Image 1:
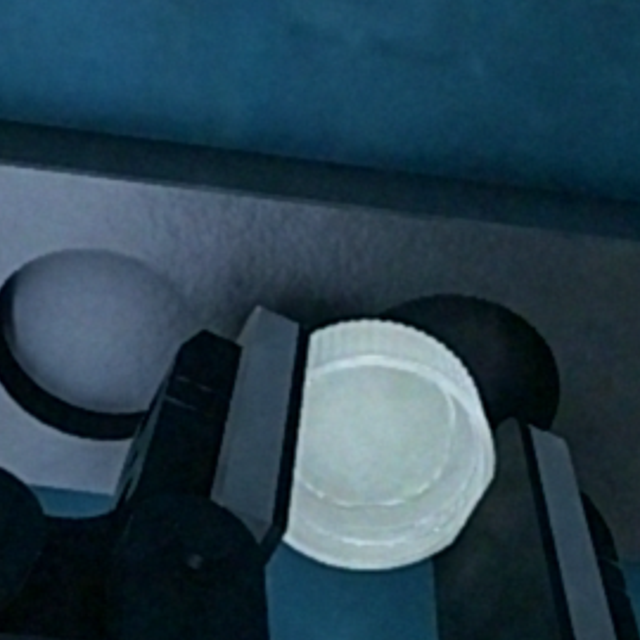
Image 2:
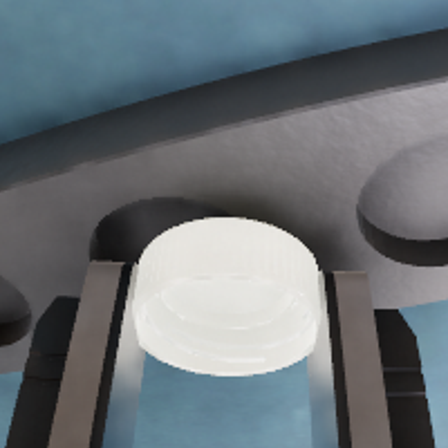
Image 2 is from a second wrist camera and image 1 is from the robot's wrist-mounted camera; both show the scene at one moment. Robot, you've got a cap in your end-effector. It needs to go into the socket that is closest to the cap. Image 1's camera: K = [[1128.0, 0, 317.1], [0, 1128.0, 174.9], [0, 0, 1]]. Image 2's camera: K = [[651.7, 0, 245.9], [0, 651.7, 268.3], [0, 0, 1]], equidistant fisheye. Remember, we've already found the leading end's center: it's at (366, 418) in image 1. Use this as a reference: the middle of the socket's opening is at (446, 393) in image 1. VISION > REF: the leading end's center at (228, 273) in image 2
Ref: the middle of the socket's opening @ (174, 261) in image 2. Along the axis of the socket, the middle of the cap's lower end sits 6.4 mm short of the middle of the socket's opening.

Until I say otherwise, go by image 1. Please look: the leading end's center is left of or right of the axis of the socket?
left
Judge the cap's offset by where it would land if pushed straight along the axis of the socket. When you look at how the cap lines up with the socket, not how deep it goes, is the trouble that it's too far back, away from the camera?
No
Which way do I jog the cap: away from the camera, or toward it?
away
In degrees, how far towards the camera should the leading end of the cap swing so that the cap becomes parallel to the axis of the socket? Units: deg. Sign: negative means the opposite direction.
4
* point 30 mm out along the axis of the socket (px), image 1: (462, 549)
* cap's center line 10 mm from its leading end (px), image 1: (369, 462)
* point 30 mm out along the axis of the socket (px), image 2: (158, 415)
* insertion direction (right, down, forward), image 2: [0.01, -0.75, 0.66]
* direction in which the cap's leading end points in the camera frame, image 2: [0.02, -0.80, 0.60]
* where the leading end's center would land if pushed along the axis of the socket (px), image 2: (229, 244)
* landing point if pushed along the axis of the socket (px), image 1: (367, 390)
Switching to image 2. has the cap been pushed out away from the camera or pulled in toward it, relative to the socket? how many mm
pulled in toward the camera, 5.2 mm
